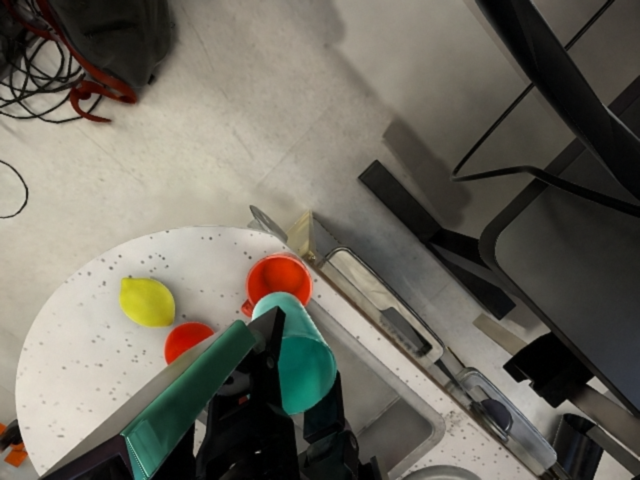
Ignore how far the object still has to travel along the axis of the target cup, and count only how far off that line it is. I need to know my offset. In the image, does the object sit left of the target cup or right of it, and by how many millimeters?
Right of it, 5.0 mm

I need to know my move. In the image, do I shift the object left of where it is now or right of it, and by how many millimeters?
Left of it, 5.0 mm

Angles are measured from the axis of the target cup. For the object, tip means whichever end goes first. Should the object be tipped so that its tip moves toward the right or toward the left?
Its tip should move toward the right.

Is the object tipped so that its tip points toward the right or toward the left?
Its tip points toward the left.

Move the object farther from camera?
No

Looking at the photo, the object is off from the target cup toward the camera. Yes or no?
No
